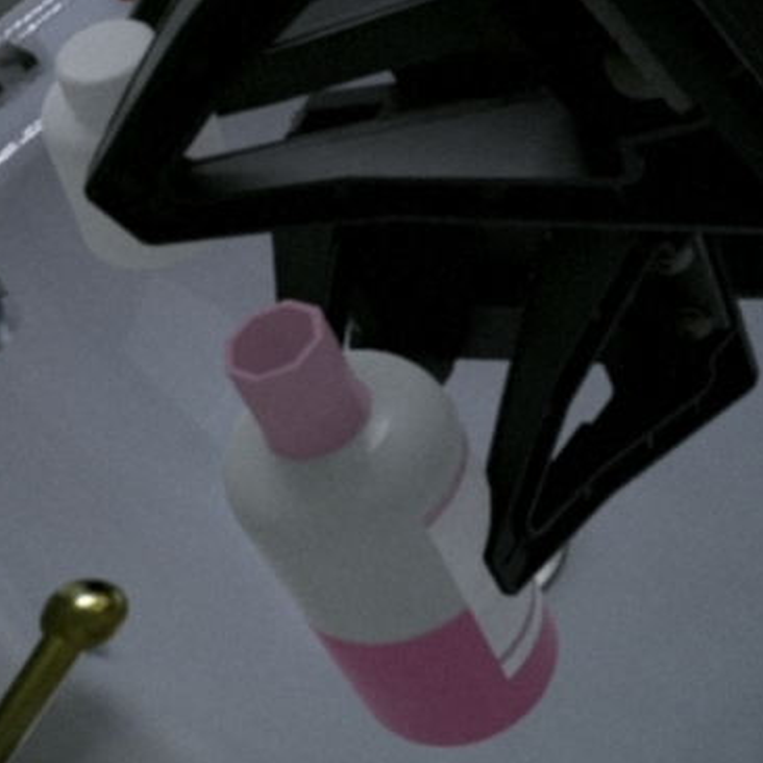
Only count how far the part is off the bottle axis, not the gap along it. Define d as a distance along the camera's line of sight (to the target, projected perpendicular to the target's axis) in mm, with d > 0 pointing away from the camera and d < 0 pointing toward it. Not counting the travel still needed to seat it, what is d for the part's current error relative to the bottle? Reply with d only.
-1.2

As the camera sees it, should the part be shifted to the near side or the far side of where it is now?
the far side

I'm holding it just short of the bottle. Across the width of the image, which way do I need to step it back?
To the right.

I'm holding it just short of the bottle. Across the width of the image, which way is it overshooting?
To the left.

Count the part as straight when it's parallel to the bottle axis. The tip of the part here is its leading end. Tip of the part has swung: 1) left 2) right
1

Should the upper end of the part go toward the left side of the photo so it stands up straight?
Yes

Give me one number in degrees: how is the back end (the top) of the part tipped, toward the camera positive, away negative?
+10°

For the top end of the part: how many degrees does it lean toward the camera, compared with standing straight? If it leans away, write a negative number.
+10°

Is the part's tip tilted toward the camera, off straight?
No.
